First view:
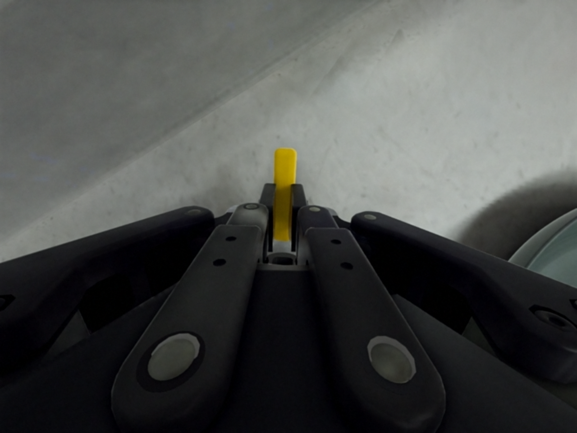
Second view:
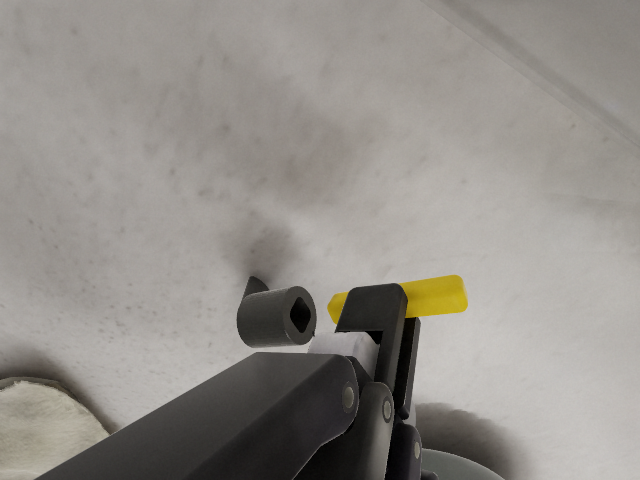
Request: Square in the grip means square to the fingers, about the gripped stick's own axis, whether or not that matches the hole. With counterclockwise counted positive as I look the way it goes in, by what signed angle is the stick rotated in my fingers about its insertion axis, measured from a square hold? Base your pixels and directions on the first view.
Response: -13°
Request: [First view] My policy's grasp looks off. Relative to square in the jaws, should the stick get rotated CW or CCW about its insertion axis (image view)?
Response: CCW
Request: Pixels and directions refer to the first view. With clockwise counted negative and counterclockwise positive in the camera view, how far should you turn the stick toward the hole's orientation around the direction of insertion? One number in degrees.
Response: +8°
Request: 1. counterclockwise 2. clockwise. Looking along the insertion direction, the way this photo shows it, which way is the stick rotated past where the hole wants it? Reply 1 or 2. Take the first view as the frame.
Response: 2
